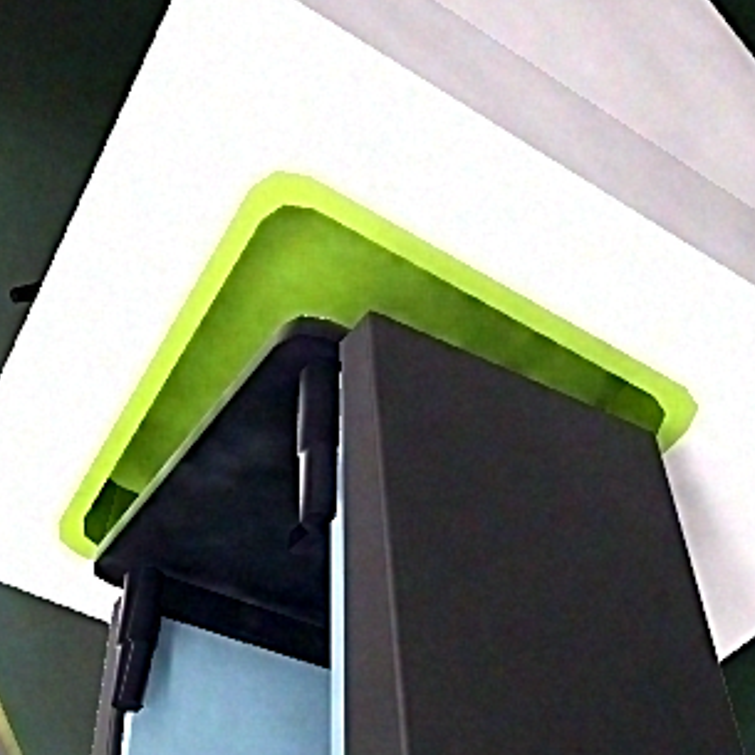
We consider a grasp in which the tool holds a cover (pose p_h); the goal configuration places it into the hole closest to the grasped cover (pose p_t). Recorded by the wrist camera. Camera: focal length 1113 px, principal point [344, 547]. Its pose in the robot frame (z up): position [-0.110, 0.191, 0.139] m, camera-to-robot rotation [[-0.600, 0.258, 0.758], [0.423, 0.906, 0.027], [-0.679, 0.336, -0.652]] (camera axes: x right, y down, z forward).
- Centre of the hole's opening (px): [355, 479]
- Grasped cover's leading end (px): [355, 516]
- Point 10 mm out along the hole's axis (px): [352, 548]
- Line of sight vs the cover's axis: 54°
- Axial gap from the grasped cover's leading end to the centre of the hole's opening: 6 mm
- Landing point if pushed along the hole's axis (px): [357, 478]
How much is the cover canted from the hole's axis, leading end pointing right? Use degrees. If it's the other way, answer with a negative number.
-1
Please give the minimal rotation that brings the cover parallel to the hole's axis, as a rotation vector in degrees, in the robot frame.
[7, -4, 7]
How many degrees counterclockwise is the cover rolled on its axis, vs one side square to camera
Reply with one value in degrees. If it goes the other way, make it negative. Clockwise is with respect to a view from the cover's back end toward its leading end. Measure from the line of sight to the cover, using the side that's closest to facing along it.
-32
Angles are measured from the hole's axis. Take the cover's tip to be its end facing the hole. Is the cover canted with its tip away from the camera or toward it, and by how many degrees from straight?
Tip toward the camera, 10°
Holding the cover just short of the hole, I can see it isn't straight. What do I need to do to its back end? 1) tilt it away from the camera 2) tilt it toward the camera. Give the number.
2
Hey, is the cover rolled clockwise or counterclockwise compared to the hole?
Clockwise
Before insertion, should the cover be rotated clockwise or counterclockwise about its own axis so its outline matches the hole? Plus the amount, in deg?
2° counterclockwise
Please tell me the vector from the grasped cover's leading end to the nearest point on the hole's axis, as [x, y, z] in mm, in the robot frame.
[0.2, 0.0, 0.1]
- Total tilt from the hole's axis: 10°
